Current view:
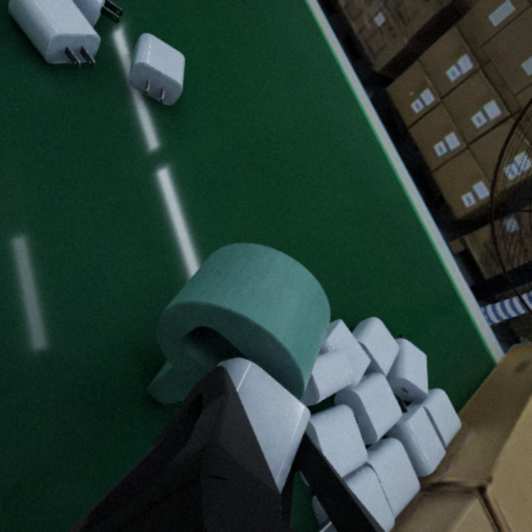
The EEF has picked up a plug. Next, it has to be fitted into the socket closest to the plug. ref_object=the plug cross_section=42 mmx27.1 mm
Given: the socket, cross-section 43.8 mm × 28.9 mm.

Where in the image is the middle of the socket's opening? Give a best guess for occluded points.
(225, 364)
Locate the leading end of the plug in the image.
(264, 388)
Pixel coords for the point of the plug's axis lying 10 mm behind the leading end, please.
(253, 409)
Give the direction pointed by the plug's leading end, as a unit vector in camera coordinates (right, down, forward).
[0.42, -0.67, 0.61]
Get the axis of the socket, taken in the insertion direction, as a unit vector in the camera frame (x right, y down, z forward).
[0.37, -0.59, 0.72]
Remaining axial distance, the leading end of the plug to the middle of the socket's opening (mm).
4.0 mm
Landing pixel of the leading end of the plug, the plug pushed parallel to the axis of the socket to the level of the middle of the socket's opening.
(267, 380)
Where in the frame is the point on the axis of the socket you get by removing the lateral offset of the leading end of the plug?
(221, 371)
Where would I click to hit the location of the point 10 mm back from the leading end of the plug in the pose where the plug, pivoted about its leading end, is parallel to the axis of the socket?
(254, 408)
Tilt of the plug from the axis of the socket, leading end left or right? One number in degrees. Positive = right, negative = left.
1
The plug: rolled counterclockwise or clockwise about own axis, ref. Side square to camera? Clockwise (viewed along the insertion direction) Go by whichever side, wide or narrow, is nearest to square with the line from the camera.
Clockwise
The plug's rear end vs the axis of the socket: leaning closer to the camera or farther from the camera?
Farther
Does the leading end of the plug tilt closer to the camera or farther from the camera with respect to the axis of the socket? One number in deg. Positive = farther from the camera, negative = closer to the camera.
-8
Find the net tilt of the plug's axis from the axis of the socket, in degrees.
8 degrees
